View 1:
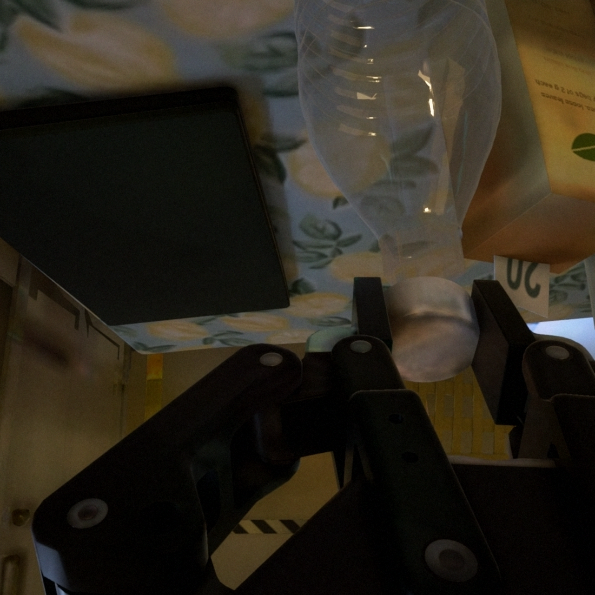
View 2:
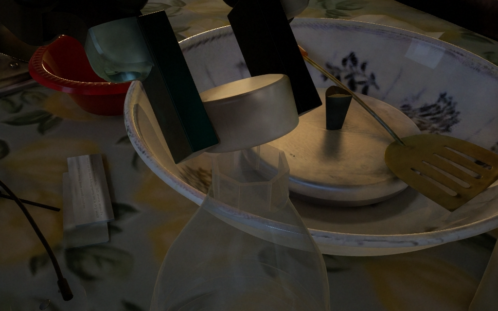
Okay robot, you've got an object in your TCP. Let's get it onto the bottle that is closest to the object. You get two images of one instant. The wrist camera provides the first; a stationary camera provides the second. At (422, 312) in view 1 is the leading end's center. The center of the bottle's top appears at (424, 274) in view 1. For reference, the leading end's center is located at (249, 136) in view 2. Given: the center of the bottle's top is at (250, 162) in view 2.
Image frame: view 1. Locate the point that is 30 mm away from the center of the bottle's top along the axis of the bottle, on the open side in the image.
(439, 377)

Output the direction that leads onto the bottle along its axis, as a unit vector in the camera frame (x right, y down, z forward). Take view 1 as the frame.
[-0.05, -0.92, 0.38]

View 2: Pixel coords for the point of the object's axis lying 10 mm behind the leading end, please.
(240, 101)

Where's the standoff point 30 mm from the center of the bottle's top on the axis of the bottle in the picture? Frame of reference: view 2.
(253, 68)

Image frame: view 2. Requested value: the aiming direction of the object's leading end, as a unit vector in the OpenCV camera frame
[0.26, 0.93, 0.26]

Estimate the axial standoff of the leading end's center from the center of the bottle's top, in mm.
10.7 mm

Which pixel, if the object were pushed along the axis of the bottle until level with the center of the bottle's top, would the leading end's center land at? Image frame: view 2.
(248, 167)

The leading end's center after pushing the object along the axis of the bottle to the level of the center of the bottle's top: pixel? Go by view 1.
(417, 277)

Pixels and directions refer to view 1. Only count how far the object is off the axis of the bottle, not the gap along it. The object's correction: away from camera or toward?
Toward the camera.

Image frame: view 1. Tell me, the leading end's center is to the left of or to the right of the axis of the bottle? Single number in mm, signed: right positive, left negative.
-2.1

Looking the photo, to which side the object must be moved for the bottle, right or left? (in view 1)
Right

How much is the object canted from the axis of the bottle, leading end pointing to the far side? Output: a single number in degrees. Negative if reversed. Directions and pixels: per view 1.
26

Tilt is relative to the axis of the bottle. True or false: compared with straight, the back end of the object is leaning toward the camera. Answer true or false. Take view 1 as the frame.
true
